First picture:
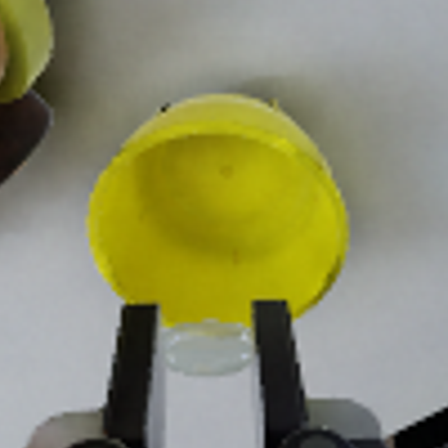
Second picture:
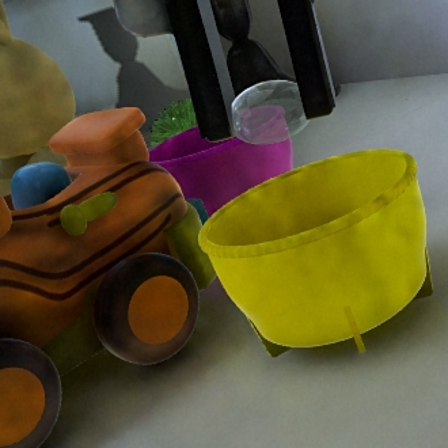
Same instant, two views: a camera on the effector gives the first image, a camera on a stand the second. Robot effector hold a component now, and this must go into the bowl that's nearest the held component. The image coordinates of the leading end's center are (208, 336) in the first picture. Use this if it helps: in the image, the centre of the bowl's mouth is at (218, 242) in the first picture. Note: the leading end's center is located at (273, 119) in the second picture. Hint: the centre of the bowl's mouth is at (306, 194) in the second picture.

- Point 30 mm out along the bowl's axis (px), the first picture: (206, 332)
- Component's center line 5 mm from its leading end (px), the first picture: (208, 359)
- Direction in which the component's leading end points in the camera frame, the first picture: [-0.06, -0.87, 0.50]
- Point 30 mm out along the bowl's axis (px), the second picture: (267, 86)
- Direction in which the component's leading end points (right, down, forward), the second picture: [0.18, 0.78, 0.60]
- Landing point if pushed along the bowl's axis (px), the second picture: (304, 204)
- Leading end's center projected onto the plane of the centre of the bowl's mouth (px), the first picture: (216, 269)
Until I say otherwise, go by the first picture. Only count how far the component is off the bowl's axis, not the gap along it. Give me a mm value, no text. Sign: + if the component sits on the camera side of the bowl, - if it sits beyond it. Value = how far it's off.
-7.5
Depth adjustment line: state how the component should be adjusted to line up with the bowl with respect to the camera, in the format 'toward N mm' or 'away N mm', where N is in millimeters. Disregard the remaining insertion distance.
toward 7.5 mm
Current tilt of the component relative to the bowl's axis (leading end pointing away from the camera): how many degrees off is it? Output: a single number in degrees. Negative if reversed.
-25
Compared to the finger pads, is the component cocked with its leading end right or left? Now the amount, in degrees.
Hard to tell from this view: probably between 22 deg left and 7 deg right. A closer look or another angle would help.
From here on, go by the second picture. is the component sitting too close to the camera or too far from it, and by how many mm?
too close to the camera, 7.4 mm
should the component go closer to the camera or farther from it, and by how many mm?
farther from the camera, 7.4 mm
